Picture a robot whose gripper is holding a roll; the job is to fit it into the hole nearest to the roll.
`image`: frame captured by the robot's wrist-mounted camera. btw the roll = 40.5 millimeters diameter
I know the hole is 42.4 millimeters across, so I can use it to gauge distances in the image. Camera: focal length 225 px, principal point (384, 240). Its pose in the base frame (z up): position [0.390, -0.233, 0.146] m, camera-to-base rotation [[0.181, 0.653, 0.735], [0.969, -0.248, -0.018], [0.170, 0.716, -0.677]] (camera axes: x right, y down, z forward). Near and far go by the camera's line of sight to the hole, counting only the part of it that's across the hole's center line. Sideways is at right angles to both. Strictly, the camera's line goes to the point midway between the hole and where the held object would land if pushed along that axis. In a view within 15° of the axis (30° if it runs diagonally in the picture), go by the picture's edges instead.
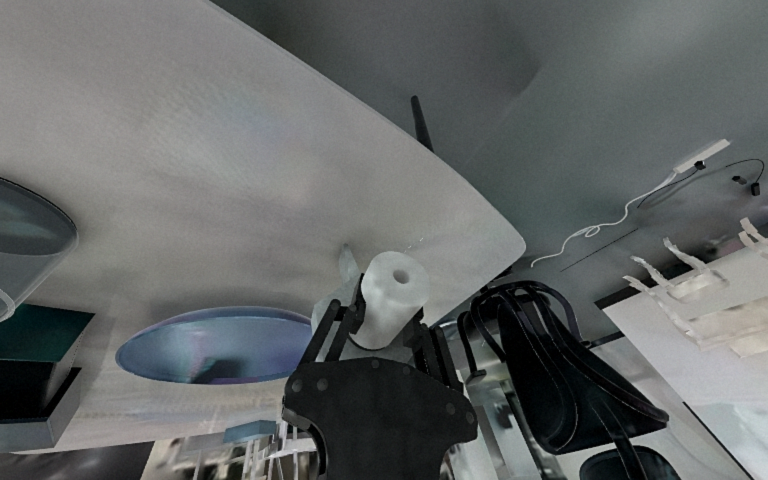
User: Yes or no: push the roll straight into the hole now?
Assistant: Yes. It's lined up and straight, so guide it straight in.
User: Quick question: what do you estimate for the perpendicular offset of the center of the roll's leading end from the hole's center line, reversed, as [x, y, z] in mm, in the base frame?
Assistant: [-0.2, -0.3, -0.5]
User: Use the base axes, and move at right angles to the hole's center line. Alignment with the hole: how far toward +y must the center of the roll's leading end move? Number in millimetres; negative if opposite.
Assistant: 0
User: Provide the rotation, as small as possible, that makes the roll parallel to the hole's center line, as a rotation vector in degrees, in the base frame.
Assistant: [0, 0, 1]
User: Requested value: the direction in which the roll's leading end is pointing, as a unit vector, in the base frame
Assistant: [0.86, -0.51, 0.01]
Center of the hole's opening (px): (370, 322)
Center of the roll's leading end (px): (370, 322)
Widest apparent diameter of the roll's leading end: 53 px
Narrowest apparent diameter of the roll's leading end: 47 px
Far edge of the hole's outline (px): (381, 303)
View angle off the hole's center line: 30 degrees
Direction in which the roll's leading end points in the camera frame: [-0.34, 0.69, 0.64]
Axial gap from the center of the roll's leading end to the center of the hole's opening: 1 mm
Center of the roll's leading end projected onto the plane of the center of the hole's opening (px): (370, 323)
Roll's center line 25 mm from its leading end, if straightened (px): (380, 306)
